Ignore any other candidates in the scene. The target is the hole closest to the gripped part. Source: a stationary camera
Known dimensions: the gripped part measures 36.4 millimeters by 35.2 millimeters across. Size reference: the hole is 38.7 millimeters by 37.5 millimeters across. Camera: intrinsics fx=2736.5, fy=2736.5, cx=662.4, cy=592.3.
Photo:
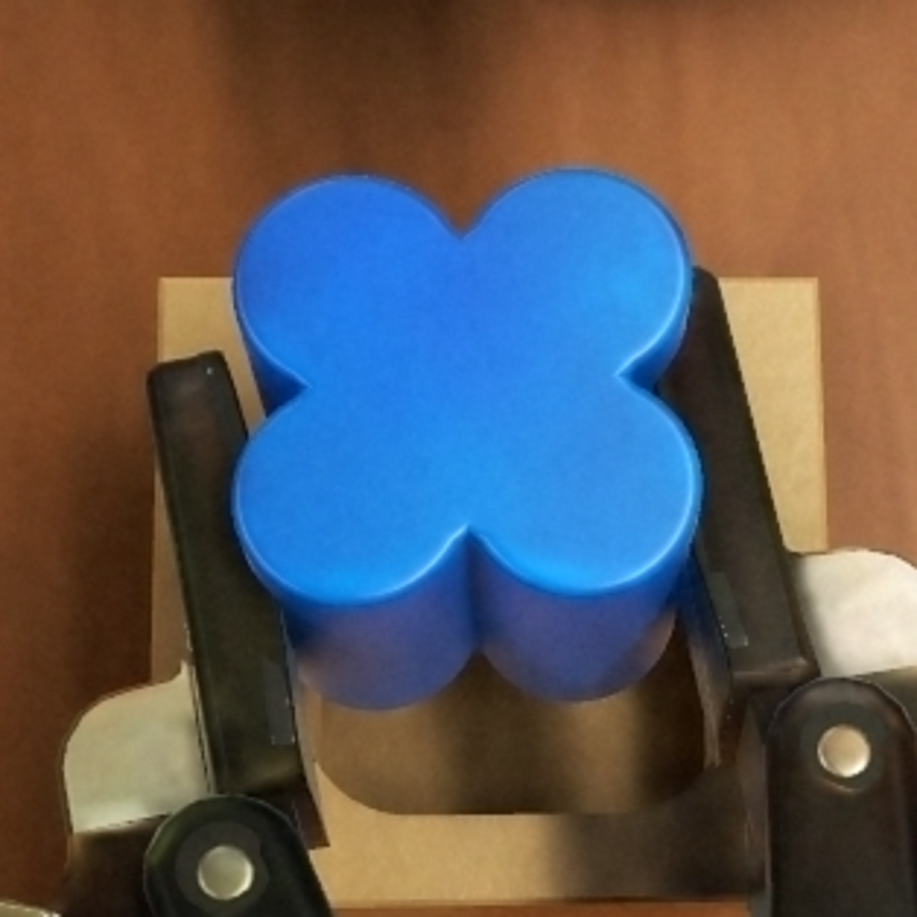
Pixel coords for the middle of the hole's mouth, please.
(515, 612)
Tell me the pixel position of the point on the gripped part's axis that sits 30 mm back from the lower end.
(468, 420)
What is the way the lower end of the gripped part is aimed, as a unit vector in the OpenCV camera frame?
[-0.05, 0.24, 0.97]
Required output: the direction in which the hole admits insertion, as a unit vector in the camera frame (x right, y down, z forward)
[-0.06, 0.22, 0.97]
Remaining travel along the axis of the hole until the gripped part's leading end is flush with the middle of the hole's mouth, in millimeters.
Hard to tell when looking along the axis: about 0 to 26 mm. A side view would settle it.
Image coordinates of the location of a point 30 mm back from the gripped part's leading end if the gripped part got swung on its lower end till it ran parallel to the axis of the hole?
(471, 427)
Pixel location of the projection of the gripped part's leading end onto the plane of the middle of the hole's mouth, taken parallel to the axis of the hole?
(474, 532)
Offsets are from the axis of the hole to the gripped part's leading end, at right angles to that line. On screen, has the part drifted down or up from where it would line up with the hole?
Up
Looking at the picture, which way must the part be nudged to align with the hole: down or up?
Down
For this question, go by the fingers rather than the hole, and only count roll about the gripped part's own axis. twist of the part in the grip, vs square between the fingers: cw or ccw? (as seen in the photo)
cw
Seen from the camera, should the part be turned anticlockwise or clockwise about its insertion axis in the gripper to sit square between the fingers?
Anticlockwise
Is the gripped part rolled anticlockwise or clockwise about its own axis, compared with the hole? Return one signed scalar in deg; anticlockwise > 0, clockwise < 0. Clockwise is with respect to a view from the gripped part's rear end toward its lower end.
2
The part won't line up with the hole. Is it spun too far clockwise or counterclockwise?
It's spun 2° too far counterclockwise.
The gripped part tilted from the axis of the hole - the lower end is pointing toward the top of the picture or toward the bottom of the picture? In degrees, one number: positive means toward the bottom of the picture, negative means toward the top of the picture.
1
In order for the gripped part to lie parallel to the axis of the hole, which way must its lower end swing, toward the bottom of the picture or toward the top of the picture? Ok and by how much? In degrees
Up, 1 degree
